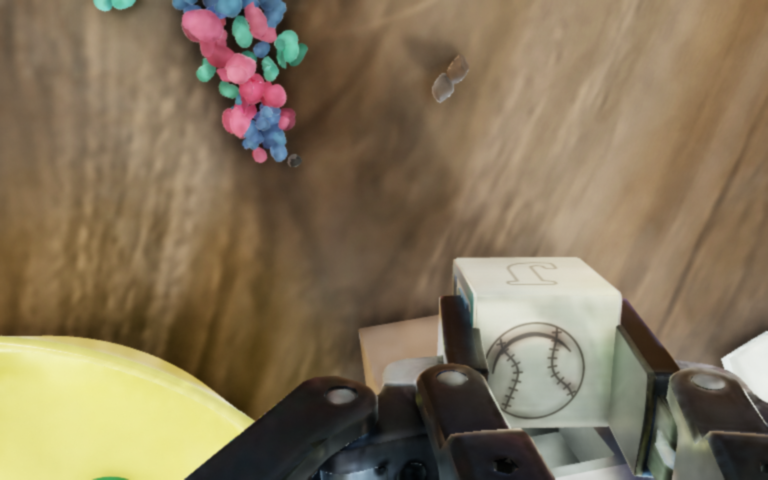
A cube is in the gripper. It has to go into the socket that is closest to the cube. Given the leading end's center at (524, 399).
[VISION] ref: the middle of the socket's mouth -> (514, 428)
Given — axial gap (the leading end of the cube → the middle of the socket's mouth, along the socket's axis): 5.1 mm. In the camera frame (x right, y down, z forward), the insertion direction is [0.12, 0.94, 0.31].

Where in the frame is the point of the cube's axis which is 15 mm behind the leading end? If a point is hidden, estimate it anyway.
(527, 337)

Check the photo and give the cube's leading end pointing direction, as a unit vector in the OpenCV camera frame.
[-0.01, 0.97, 0.23]

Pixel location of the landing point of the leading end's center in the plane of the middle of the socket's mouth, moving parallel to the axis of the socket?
(525, 418)

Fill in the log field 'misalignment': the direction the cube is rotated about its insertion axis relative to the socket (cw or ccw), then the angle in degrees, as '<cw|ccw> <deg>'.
cw 6.2

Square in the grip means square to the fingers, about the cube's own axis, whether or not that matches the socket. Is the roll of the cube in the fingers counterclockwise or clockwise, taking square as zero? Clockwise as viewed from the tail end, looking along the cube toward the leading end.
Counterclockwise

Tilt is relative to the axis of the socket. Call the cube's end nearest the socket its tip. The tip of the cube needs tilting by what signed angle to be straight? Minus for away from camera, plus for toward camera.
-5.7°

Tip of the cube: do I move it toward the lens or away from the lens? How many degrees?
Away from the lens, 5.7°

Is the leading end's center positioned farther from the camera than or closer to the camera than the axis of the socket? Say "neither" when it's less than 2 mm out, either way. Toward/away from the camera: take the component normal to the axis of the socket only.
Farther

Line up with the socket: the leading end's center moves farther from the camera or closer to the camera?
Closer

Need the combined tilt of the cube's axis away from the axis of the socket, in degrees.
8.4
